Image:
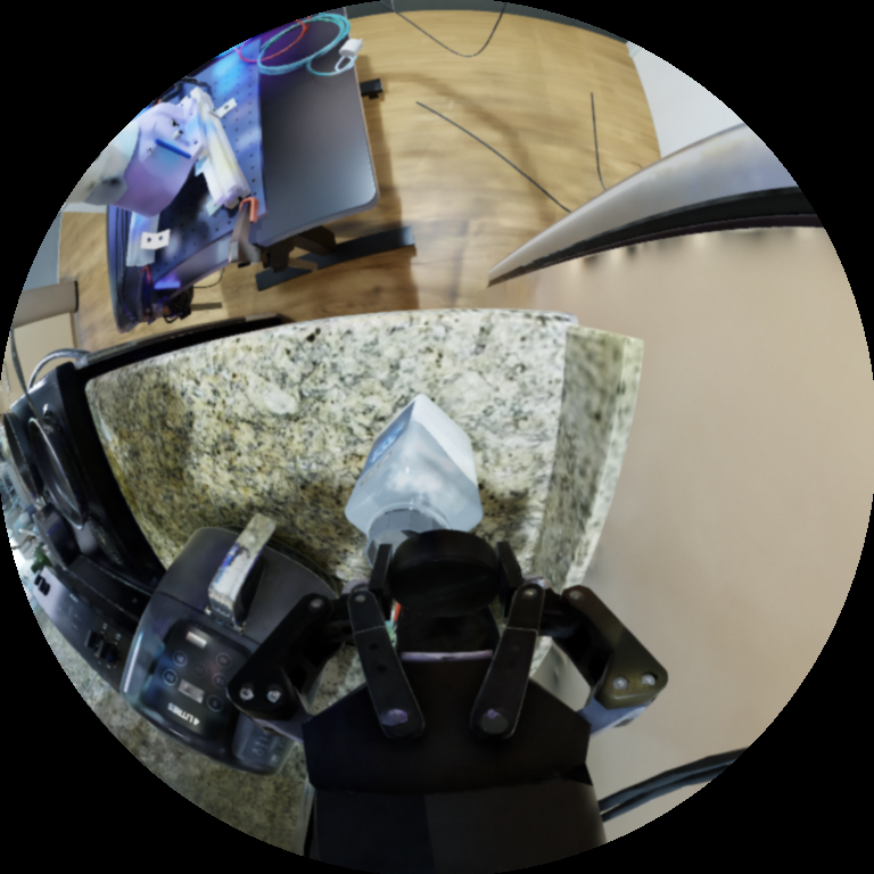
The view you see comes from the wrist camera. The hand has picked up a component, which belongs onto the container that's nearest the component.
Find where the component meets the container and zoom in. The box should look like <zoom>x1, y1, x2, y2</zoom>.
<zoom>300, 390, 550, 640</zoom>
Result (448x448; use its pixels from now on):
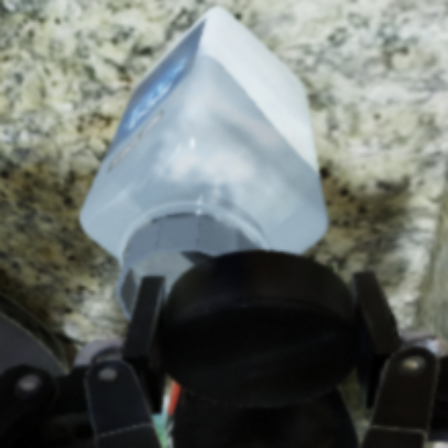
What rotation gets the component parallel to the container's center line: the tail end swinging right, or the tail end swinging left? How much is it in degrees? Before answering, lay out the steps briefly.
Leading end at (259, 311)
10 mm back along its center line: (260, 338)
If it were straight, that would be at (259, 337)
The difference has a component of 0.6 px right
At about 3.55 px/mm, that's 0.6 / 3.55 = 0.2 mm
Its tail end leans asin(0.2 / 10) = 1° that way, so its leading end points left
=> left, 1 deg
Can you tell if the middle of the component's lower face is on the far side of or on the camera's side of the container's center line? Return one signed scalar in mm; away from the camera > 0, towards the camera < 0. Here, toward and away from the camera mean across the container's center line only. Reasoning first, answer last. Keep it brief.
Leading end at (259, 311), container at (191, 302)
Gap along the axis ≈ 12.2 mm
Pushed straight on, it lands at (259, 282)
Its miss has a component of 24.4 px towards the camera
Scale that way ≈ 2.11 px/mm
Offset = 24.4 / 2.11 = 11.6 mm
=> -11.6
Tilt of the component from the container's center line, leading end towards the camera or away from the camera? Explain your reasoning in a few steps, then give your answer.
If it were straight, the component would be seen about 49° from end-on
It's seen about 53° from end-on
Its tail end leans 53 - 49 = 4° away from the camera, so its leading end points towards the camera
=> towards
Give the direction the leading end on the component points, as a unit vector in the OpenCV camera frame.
[0.00, -0.49, 0.87]
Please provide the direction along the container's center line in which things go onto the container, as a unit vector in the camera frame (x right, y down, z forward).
[0.02, -0.42, 0.91]
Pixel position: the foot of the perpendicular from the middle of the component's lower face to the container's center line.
(187, 330)
